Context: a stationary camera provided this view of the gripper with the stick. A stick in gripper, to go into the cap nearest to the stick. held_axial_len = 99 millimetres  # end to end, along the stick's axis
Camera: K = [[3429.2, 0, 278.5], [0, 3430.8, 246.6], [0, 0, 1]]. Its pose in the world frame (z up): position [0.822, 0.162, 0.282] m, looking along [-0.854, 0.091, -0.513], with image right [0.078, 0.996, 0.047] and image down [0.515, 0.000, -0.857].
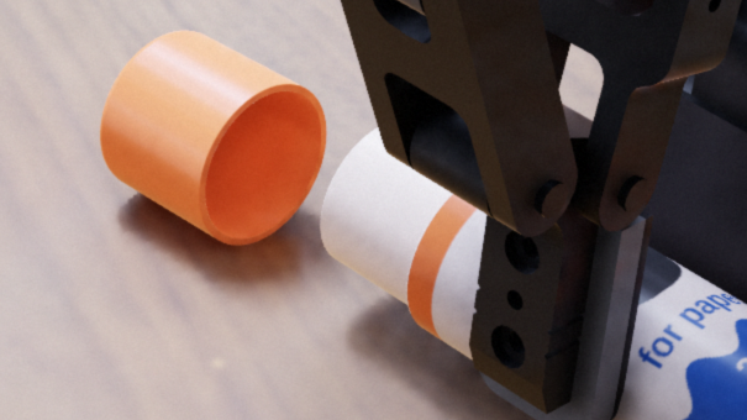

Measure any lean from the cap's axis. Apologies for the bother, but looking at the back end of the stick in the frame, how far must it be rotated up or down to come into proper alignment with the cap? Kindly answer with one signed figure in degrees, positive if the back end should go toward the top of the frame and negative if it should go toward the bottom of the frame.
+2°

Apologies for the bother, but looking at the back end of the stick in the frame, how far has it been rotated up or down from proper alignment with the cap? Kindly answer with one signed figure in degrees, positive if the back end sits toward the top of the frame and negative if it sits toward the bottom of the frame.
-2°

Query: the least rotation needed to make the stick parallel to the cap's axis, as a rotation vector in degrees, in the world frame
[2, -3, -1]

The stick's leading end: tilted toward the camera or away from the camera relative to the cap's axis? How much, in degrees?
Toward, 3 degrees

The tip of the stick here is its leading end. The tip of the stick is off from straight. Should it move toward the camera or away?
away
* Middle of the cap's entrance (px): (264, 165)
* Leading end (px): (376, 190)
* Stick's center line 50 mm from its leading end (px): (618, 340)
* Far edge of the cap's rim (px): (306, 188)
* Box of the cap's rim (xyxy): [206, 91, 321, 238]
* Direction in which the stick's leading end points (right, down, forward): [-0.69, -0.45, 0.57]

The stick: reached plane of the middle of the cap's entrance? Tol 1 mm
No
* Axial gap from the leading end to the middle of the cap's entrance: 22.4 mm
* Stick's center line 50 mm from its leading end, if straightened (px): (618, 324)
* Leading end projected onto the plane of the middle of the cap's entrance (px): (276, 135)
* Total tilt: 3 degrees
